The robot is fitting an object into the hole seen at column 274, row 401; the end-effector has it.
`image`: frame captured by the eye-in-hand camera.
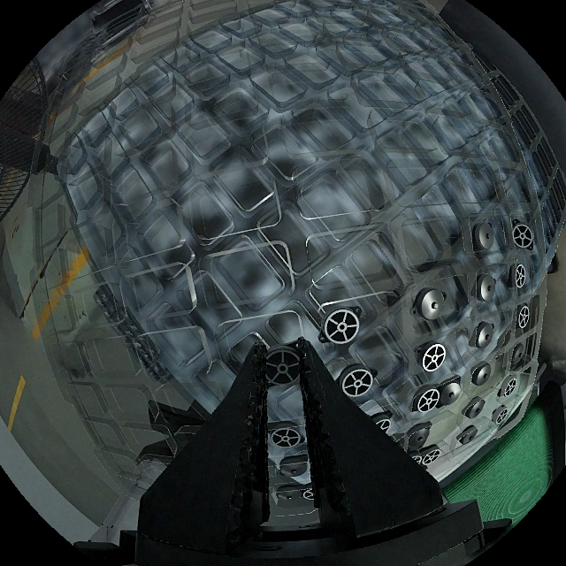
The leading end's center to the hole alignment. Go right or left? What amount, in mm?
3.3 mm left
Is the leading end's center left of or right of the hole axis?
right
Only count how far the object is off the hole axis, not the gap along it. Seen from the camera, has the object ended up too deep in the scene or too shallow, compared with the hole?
Too shallow
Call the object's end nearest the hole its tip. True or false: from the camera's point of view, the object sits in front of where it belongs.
True
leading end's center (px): [282, 363]
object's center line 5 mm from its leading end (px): [282, 367]
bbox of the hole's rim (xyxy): [229, 373, 317, 424]
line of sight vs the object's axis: 21°
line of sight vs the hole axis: 34°
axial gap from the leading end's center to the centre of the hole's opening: 4.4 mm
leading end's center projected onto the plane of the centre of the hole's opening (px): [282, 359]
